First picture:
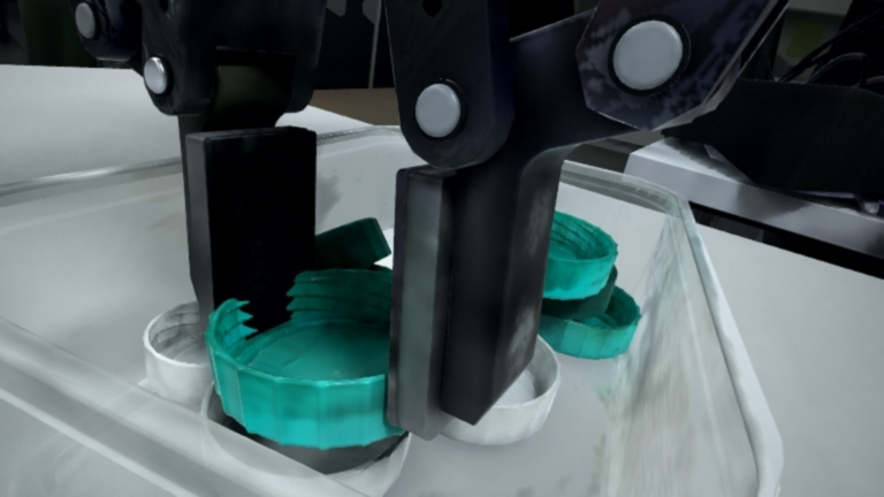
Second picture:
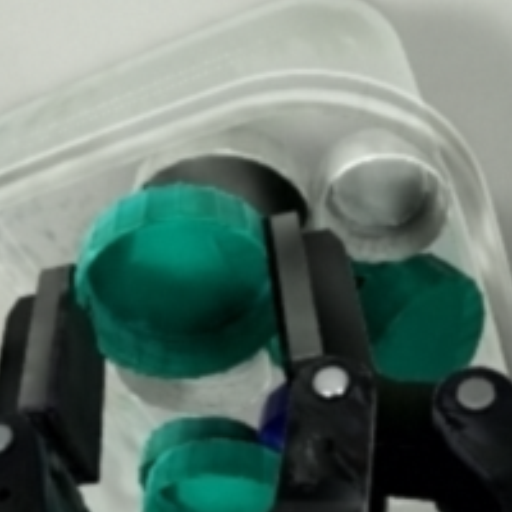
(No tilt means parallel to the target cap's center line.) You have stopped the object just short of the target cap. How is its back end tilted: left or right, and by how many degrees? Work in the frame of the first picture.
Left, 4°

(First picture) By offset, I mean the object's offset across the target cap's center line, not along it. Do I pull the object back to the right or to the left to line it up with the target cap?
left

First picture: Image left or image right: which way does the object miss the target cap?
Image right

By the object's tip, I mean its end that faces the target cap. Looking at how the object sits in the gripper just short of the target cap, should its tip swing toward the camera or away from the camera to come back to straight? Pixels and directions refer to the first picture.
Its tip should swing 5° away from the camera.

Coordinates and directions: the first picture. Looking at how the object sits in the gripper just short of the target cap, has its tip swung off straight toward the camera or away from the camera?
Its tip has swung 5° toward the camera.

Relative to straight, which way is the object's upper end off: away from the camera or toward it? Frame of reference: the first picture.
Its upper end is off away from the camera.

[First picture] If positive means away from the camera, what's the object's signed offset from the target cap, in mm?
-6.1 mm
